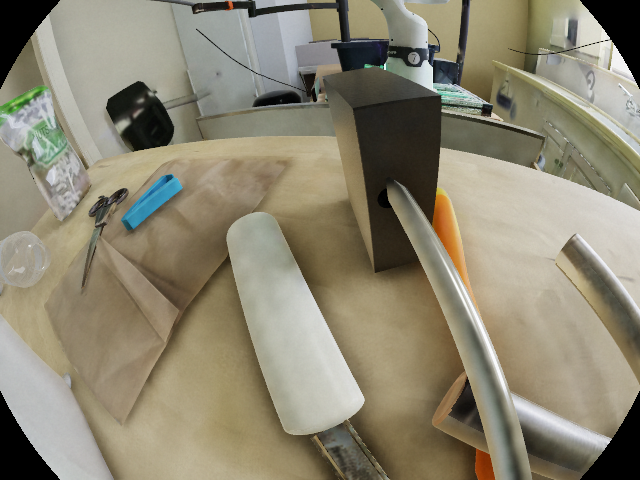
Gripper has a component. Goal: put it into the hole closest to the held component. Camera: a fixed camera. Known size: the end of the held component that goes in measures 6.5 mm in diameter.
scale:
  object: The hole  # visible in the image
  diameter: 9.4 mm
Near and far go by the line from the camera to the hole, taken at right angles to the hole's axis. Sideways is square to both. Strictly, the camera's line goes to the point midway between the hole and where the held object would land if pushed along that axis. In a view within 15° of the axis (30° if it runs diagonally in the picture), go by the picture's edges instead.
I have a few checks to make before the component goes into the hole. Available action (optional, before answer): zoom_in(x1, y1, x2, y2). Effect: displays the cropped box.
zoom_in(320, 90, 470, 240)
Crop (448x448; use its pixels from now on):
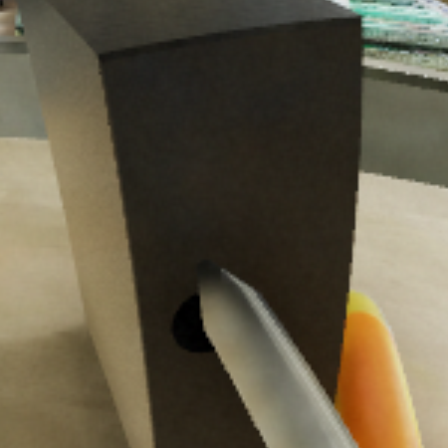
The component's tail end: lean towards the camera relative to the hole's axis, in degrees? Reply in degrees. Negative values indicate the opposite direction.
-1
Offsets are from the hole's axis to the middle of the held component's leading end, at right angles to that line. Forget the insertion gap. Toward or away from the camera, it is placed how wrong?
Too much toward the camera
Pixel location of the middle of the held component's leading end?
(204, 267)
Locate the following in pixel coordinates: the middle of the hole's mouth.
(211, 321)
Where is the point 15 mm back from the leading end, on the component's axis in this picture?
(264, 363)
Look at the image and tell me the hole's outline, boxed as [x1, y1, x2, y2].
[171, 287, 249, 352]
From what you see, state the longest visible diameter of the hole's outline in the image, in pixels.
82
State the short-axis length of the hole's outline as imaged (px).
60
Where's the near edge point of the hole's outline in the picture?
(194, 293)
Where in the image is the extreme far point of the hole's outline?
(225, 346)
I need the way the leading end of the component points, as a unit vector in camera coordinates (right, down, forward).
[-0.15, -0.72, 0.67]
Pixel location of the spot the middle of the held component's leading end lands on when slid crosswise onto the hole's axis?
(218, 334)
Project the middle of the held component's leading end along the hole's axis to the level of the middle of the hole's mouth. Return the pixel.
(196, 254)
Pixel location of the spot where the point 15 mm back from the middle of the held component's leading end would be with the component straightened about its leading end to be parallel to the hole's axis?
(261, 362)
